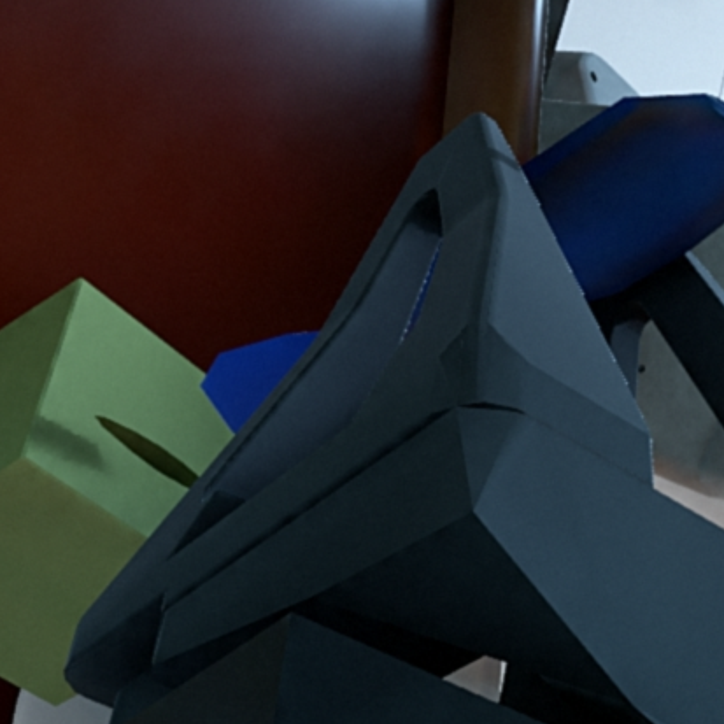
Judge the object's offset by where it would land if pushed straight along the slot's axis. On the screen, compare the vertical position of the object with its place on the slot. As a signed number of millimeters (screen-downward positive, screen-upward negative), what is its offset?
+3 mm
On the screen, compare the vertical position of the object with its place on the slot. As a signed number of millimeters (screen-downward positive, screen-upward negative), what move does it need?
-3 mm
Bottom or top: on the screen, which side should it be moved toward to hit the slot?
top
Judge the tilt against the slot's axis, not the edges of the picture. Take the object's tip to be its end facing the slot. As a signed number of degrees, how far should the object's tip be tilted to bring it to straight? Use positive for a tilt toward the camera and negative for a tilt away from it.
+21°
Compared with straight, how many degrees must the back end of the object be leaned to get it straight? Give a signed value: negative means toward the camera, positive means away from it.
+21°
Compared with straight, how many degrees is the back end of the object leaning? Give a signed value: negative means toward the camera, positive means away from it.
-21°
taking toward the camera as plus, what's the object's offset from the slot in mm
+10 mm
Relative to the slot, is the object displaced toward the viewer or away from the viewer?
Toward the viewer
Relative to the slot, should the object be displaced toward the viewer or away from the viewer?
Away from the viewer
